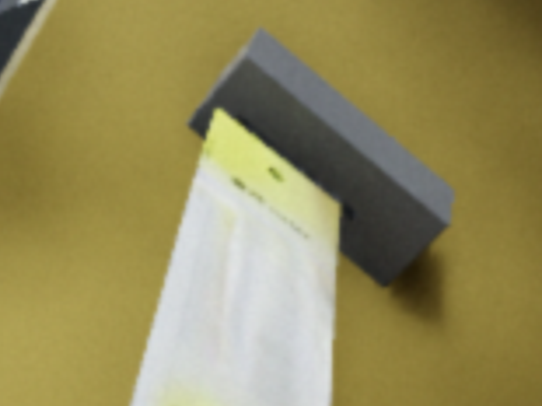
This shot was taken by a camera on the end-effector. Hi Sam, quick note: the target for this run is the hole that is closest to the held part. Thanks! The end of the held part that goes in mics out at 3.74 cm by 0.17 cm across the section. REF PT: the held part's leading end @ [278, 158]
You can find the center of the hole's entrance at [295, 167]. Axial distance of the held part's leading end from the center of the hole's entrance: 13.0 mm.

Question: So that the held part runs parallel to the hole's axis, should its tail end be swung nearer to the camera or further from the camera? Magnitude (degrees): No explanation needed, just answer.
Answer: further, 2.5°
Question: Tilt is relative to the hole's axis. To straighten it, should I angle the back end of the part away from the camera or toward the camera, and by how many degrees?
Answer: Away from the camera, 2.5 degrees
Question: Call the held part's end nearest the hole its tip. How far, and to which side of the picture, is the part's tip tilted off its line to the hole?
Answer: 4.9° to the left
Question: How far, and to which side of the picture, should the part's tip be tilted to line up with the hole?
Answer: 4.9° to the right
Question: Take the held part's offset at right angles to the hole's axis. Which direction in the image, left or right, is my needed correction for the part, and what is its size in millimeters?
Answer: Right, 4.6 mm
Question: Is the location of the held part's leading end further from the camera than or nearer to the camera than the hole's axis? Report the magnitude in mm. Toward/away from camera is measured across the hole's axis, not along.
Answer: nearer, 5.8 mm
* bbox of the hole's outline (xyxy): [231, 113, 359, 221]
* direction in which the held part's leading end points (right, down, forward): [0.15, -0.48, 0.86]
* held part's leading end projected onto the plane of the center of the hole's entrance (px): [286, 139]
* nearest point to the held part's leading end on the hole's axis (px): [288, 187]
